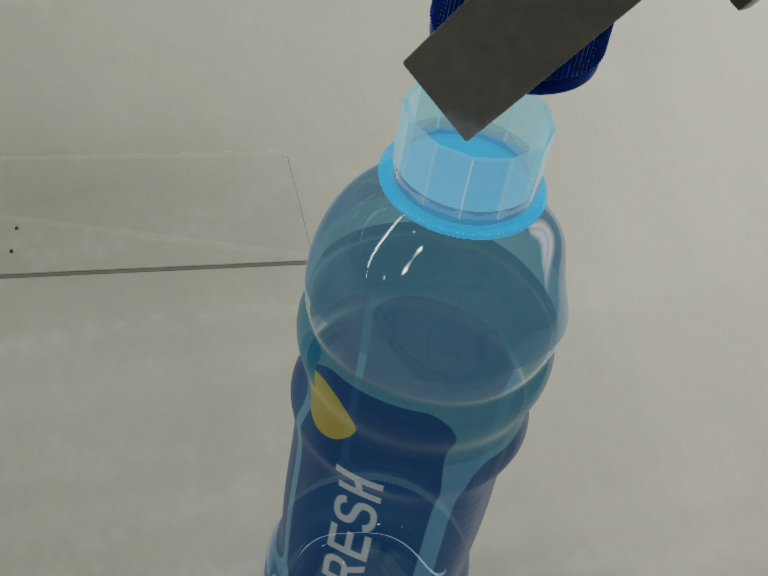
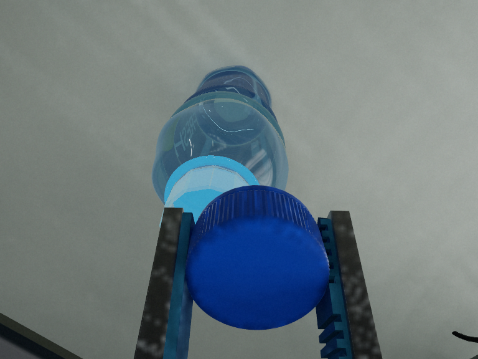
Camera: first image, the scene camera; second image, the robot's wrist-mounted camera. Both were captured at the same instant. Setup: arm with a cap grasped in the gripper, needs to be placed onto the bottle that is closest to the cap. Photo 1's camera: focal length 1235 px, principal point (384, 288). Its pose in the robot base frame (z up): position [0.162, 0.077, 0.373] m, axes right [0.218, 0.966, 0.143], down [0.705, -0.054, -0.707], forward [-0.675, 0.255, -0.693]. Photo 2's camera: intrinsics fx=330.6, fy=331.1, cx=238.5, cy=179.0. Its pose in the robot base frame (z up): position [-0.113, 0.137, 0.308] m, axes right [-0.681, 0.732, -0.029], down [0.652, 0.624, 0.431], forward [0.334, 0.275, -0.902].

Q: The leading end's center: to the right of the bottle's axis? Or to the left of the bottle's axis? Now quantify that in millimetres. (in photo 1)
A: 4 mm right

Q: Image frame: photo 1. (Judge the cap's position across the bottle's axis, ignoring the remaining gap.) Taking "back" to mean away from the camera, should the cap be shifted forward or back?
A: forward

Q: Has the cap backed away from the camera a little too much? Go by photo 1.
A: Yes
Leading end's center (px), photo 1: (513, 45)
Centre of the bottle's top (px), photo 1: (479, 113)
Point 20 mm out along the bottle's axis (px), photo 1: (497, 40)
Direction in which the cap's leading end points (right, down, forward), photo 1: [-0.15, 0.71, 0.69]
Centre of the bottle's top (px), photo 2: (208, 229)
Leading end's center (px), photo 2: (255, 238)
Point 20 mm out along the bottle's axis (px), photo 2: (201, 265)
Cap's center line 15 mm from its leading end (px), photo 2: (256, 268)
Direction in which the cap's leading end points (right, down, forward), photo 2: [0.02, -0.44, 0.90]
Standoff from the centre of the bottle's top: 9 mm
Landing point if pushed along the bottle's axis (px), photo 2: (254, 222)
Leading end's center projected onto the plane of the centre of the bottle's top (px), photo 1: (505, 78)
